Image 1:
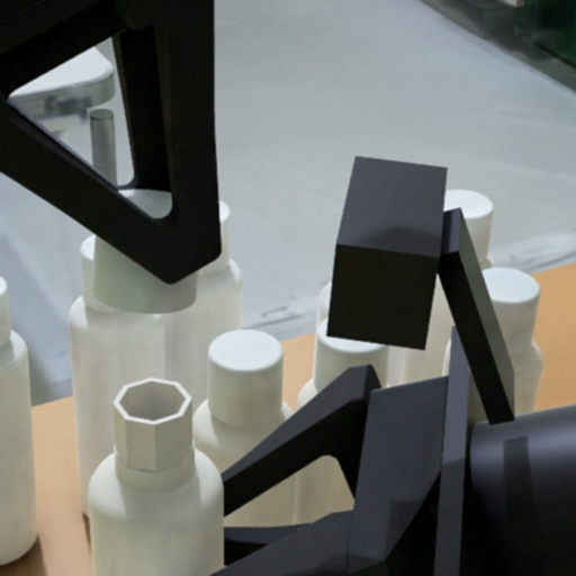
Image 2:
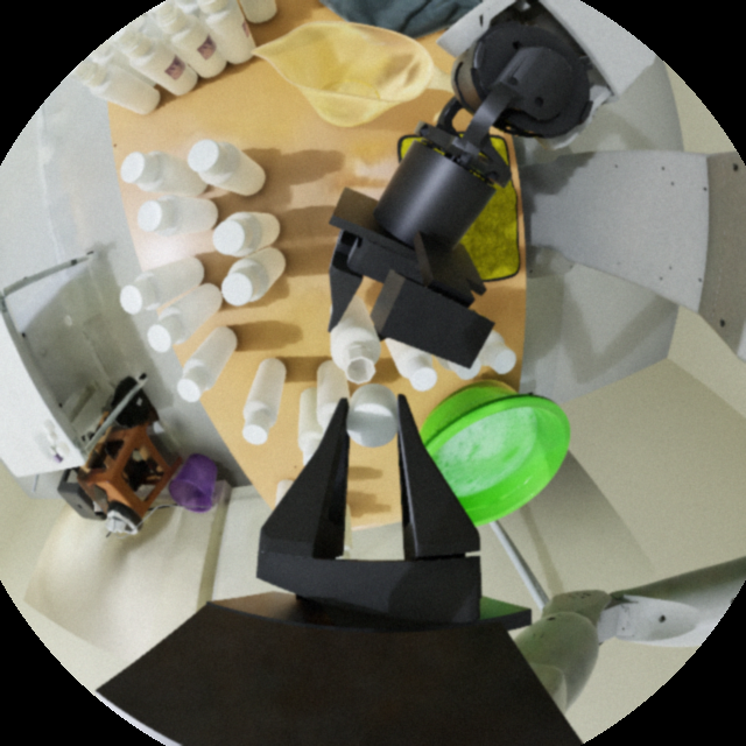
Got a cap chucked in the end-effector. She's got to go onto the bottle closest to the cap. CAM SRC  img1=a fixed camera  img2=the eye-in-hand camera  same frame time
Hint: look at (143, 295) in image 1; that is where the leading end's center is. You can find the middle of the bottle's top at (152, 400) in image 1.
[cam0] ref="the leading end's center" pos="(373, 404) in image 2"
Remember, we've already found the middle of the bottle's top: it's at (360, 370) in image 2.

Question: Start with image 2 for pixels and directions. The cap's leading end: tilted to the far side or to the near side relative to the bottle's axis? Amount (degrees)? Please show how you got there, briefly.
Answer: Leading end at (373, 404)
20 mm back along its center line: (372, 424)
If it were straight, that would be at (379, 428)
The difference has a component of 5.4 px to the near side
At about 1.58 px/mm, that's 5.4 / 1.58 = 3.4 mm
Its back end leans asin(3.4 / 20) = 10° that way, so its leading end points to the far side
Final answer: 10° to the far side

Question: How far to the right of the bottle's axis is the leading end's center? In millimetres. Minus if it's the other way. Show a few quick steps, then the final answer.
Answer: Leading end at (373, 404), bottle at (360, 370)
Gap along the axis ≈ 34.7 mm
Pushed straight on, it lands at (365, 372)
Its miss has a component of 5.1 px right
Scale that way ≈ 1.58 px/mm
Offset = 5.1 / 1.58 = 3.2 mm
Final answer: +3.2

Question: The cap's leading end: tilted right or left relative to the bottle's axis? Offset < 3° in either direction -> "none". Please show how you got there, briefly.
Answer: Leading end at (373, 404)
20 mm back along its center line: (372, 424)
If it were straight, that would be at (379, 428)
The difference has a component of 6.5 px left
At about 2.1 px/mm, that's 6.5 / 2.1 = 3.1 mm
Its back end leans asin(3.1 / 20) = 9° that way, so its leading end points right
Final answer: Right

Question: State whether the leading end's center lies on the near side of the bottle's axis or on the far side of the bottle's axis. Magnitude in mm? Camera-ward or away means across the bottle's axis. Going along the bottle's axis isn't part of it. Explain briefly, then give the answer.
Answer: Image 2: leading end at (373, 404), bottle at (360, 370)
Image 1: leading end at (143, 295), bottle at (152, 400)
Let g be the gap along the axis, d the offset away from image 2's camera, and s the offset to the right in image 2
s ≈ 3.2 mm
In image 2 it looks 19.3 mm out along the axis: 0.49 g + 0.87 d - 0.02 s = 19.3
In image 1 it looks 25.2 mm out along the axis: 0.8 g - 0.21 d - 0.57 s = 25.2
Solving: g = 34.5 mm, d = 2.8 mm
Final answer: 2.8 mm to the far side

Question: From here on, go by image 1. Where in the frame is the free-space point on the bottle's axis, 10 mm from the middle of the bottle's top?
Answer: (151, 368)

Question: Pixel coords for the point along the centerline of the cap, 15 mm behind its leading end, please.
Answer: (148, 235)

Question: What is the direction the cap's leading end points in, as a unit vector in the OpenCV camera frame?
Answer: [-0.11, 0.93, 0.34]

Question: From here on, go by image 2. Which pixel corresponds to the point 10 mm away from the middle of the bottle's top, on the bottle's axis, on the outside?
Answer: (361, 378)

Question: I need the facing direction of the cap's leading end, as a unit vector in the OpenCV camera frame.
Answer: [0.04, -0.37, 0.93]

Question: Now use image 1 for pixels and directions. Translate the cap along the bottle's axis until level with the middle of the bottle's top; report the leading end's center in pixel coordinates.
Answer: (147, 410)

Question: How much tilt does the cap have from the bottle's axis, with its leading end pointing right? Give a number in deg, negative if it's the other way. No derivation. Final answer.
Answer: -6

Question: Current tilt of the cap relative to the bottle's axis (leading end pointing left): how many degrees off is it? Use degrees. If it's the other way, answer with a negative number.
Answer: +6
